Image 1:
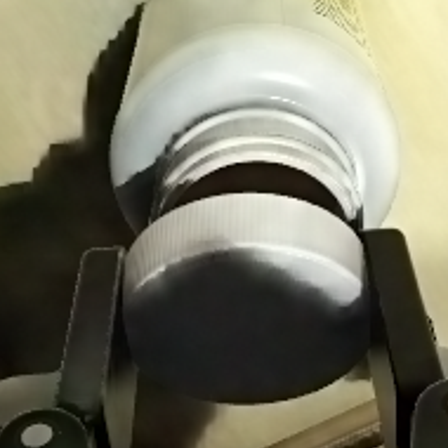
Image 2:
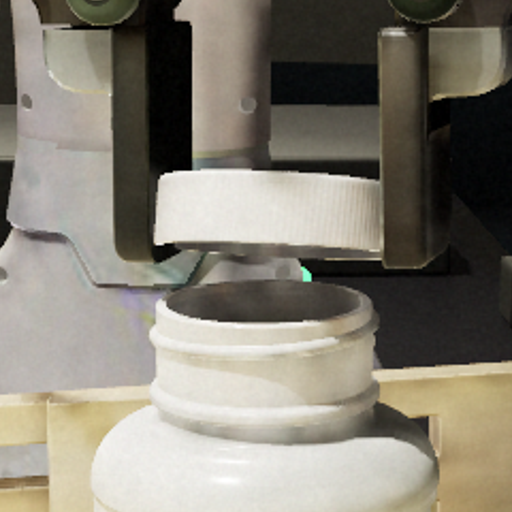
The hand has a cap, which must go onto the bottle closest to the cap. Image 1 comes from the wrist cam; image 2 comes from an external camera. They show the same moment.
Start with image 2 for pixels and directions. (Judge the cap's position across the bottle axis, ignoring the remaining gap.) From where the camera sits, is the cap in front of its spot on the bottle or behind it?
behind
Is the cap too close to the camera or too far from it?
Too far
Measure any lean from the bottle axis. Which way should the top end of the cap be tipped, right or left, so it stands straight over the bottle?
It should be tipped left.
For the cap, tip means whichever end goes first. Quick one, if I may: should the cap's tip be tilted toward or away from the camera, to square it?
Away
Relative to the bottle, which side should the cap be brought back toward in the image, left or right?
Left
